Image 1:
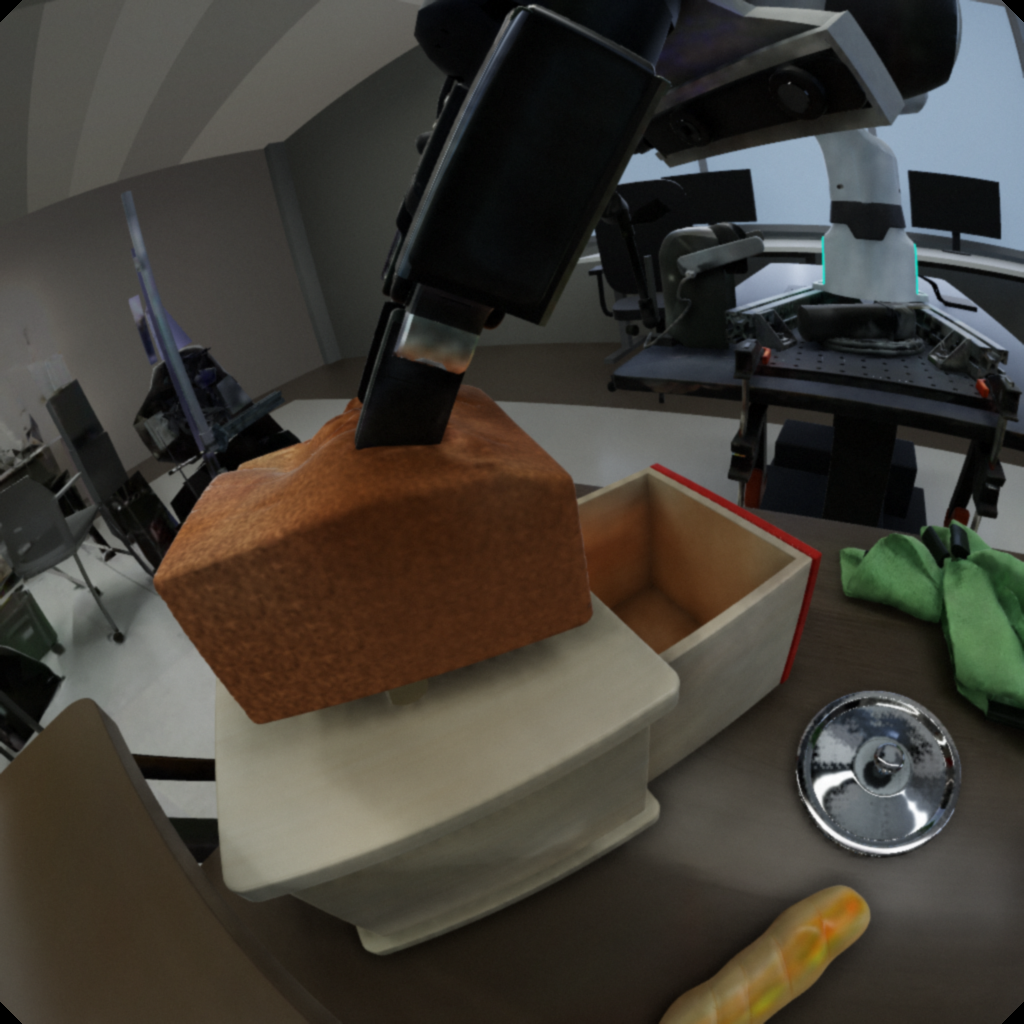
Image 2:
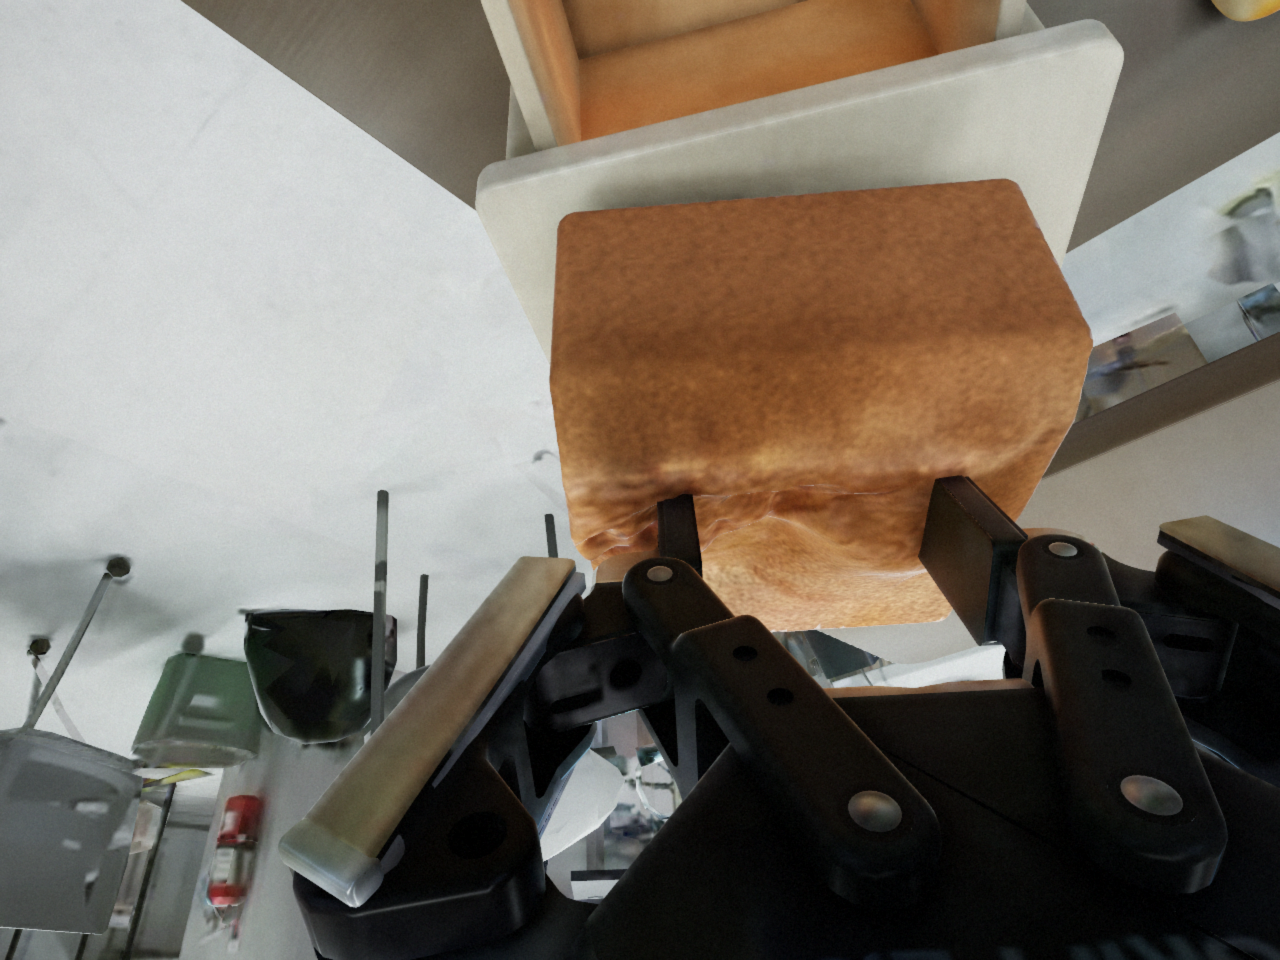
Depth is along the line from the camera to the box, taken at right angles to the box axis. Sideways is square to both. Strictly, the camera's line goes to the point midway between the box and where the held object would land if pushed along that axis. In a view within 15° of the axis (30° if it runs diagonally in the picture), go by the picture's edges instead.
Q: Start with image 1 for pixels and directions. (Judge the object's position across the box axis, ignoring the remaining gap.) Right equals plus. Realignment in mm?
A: -14.8 mm

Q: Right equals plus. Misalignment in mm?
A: 14.8 mm

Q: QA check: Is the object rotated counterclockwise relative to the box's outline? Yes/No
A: No

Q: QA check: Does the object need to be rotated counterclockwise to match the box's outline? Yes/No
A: Yes

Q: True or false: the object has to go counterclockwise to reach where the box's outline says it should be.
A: True.

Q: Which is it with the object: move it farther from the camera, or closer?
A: Move it closer to the camera, 9.8 mm.
